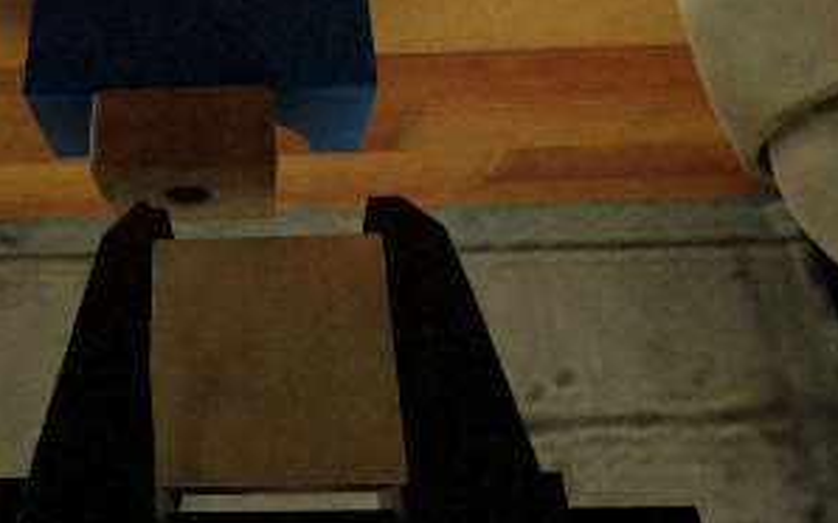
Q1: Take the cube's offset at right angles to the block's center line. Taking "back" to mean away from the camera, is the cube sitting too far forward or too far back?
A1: too far forward
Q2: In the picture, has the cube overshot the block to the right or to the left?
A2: It has overshot to the right.
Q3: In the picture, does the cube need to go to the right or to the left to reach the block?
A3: It needs to go to the left.
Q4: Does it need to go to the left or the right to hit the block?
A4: left
